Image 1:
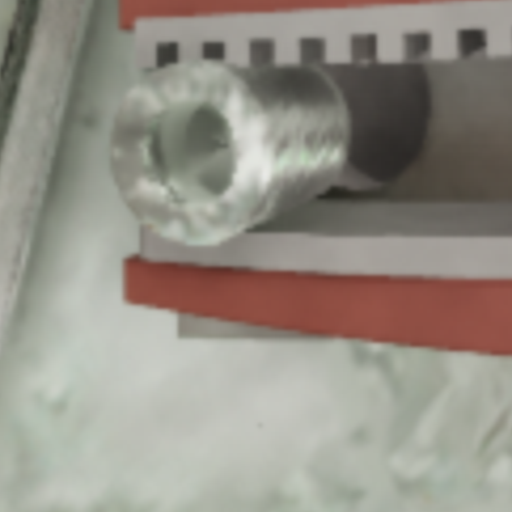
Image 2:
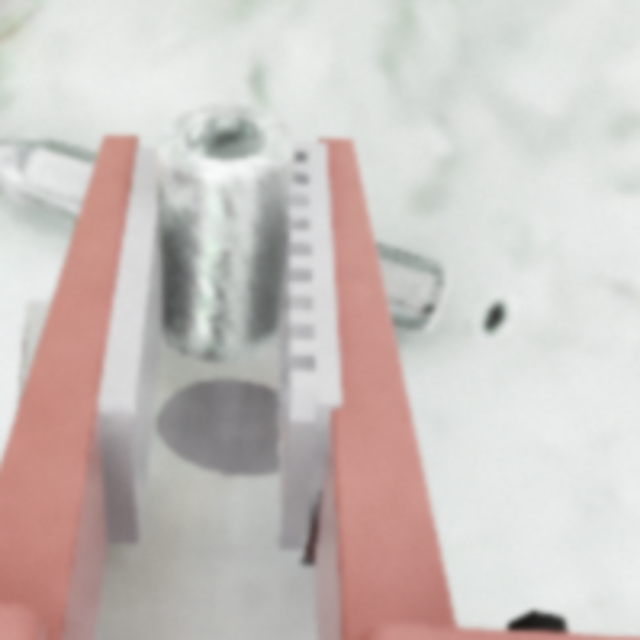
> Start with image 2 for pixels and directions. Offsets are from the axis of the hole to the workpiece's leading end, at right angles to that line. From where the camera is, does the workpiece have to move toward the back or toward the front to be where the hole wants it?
front

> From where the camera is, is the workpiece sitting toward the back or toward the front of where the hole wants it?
back

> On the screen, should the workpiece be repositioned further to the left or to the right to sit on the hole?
It should be repositioned further to the right.

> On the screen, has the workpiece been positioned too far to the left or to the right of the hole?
It has been positioned too far to the left.

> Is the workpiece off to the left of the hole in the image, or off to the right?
It's off to the left.

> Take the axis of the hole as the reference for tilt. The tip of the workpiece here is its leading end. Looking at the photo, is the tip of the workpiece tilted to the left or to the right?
To the right.

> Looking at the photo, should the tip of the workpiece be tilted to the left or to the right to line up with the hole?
To the left.

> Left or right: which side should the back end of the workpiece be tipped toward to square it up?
Right

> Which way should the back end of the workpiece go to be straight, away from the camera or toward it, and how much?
Away from the camera, 7.7 degrees.
